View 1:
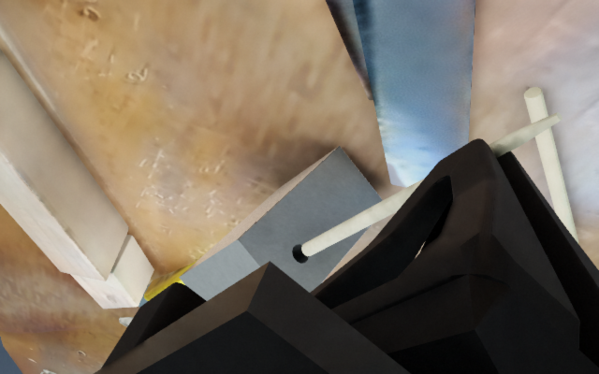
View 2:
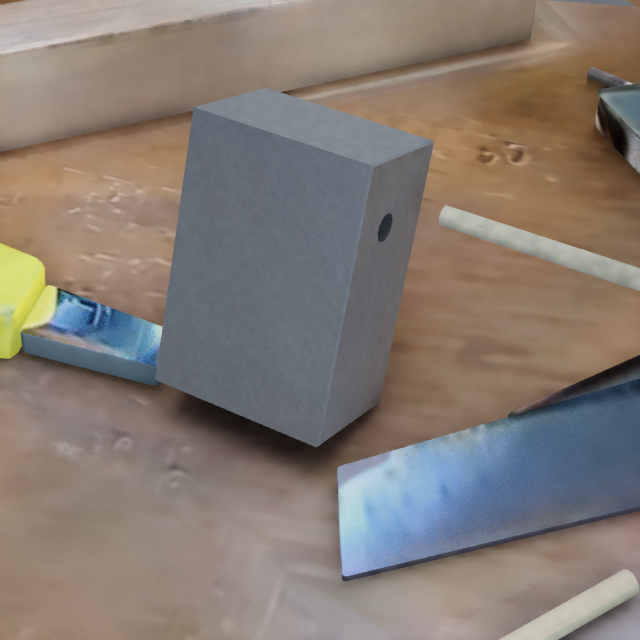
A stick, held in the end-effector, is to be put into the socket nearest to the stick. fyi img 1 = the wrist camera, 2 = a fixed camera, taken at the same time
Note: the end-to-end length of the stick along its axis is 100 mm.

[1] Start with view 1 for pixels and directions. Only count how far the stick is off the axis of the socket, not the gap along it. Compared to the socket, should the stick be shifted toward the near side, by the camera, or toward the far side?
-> Toward the far side, 7.1 mm.
